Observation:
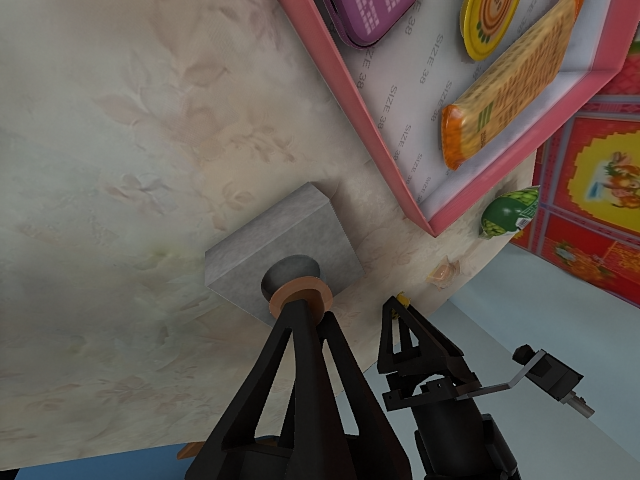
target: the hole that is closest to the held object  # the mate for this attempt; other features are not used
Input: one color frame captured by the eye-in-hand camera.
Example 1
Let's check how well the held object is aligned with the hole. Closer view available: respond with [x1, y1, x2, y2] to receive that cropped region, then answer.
[210, 210, 340, 340]
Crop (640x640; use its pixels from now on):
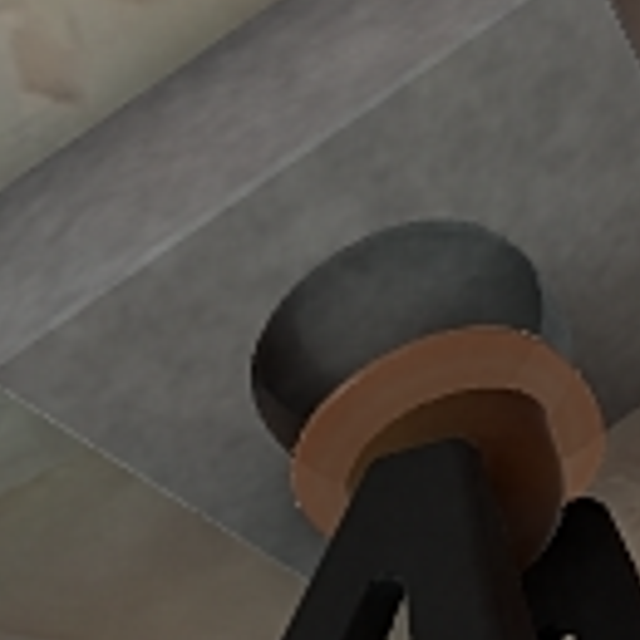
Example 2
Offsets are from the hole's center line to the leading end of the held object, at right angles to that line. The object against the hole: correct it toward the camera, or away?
toward the camera
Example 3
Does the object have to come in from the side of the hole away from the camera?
Yes
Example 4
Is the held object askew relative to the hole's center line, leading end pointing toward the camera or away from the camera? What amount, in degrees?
toward, 2 deg
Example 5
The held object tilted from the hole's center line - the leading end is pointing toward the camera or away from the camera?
toward
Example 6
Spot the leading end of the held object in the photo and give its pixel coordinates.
[464, 453]
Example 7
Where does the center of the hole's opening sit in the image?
[431, 367]
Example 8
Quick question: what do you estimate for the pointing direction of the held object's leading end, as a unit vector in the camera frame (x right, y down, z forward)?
[-0.37, -0.57, 0.73]
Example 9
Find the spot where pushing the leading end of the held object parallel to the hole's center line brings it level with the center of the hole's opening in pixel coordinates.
[444, 411]
